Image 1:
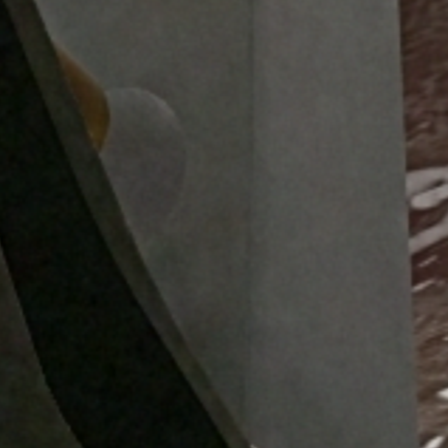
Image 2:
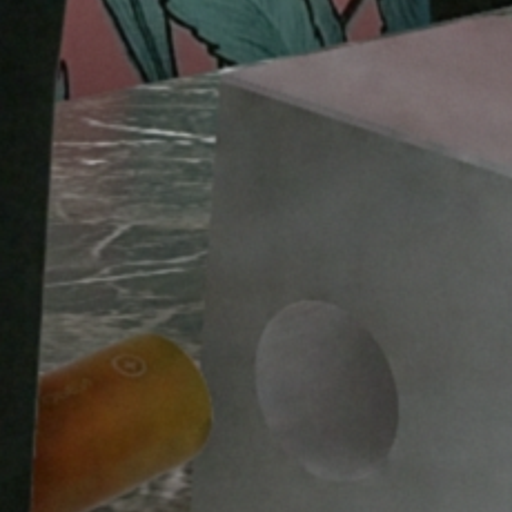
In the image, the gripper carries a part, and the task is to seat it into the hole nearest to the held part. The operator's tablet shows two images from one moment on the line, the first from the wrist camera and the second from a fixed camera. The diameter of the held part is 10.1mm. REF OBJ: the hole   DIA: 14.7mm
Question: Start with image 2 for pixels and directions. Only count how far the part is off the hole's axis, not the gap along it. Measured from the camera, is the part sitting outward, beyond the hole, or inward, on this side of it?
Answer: Outward
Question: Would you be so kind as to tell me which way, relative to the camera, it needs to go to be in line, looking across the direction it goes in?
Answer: Toward the camera
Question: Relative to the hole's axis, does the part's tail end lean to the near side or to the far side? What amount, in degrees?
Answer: 0.9° to the far side
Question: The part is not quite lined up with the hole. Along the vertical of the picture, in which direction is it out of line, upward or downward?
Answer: Upward
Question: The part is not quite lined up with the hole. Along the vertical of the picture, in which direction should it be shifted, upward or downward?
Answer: Downward
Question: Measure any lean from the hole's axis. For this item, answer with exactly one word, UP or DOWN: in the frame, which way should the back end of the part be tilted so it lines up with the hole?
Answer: UP
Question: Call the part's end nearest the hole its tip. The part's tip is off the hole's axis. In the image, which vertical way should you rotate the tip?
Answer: Down
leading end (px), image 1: x=67, y=138
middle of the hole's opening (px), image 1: x=113, y=170
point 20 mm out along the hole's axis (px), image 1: x=0, y=78
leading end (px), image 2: x=175, y=391
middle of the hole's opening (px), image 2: x=325, y=391
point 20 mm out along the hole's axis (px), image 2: x=144, y=465
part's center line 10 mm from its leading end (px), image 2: x=78, y=436
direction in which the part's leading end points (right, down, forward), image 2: [0.61, -0.32, 0.72]
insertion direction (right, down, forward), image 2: [0.62, -0.26, 0.74]
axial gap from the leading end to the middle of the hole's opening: 13.7 mm
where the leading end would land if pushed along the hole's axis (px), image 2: x=297, y=345
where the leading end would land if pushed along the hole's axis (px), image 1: x=142, y=199
